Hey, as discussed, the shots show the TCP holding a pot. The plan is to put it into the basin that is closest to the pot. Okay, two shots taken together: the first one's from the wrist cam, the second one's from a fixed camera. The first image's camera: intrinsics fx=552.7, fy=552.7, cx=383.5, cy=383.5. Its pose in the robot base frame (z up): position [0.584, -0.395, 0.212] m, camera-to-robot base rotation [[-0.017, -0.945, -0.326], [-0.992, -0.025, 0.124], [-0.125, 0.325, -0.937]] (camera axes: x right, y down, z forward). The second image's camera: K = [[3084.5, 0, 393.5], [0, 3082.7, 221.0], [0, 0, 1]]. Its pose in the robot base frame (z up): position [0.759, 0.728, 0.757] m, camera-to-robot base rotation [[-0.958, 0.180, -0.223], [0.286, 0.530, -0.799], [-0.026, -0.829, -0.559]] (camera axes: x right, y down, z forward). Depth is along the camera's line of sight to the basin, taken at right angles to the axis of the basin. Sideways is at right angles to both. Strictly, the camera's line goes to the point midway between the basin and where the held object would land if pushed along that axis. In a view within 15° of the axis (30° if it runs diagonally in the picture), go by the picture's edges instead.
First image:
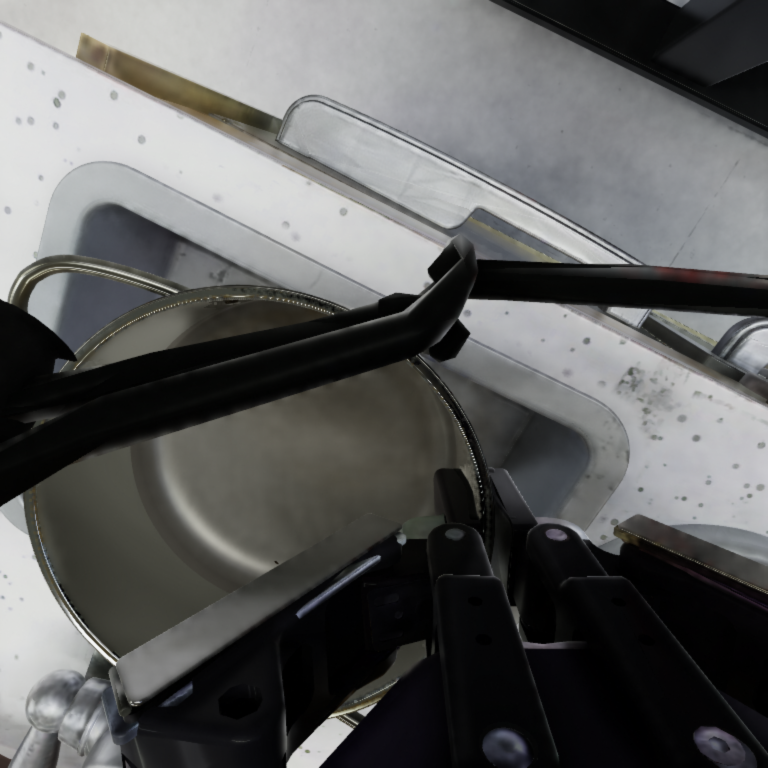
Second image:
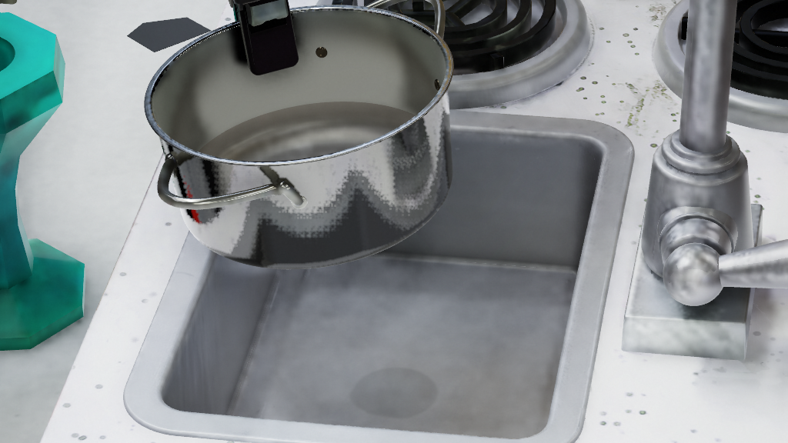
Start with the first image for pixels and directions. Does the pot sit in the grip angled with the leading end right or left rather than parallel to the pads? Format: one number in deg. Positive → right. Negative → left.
4.9

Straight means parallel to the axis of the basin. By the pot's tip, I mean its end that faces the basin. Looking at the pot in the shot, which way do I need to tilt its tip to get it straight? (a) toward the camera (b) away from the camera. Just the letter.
a

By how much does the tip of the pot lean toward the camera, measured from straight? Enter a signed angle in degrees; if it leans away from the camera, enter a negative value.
-6.2°

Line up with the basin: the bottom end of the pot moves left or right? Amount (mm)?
Left, 2 mm

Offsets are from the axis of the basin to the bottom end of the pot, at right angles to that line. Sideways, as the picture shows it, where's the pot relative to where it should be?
Too far right

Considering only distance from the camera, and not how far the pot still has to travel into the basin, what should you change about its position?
Move it farther from the camera

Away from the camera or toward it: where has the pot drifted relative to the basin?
Toward it
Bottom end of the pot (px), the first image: [301, 449]
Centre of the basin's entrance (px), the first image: [278, 477]
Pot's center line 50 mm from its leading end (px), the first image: [263, 508]
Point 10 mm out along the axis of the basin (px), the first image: [271, 488]
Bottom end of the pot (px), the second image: [319, 203]
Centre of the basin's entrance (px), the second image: [393, 264]
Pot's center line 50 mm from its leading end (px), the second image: [302, 103]
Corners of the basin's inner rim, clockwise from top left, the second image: [263, 113], [608, 136], [545, 441], [150, 408]
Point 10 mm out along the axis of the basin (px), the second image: [392, 245]
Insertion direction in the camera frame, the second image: [0.03, 0.83, 0.56]
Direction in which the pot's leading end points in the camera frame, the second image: [0.13, 0.83, 0.54]
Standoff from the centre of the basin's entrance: 25 mm
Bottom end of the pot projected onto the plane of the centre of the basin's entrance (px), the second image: [321, 252]
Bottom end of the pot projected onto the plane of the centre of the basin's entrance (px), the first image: [317, 422]

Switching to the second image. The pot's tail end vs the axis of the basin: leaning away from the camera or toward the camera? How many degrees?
Away, 1.5°
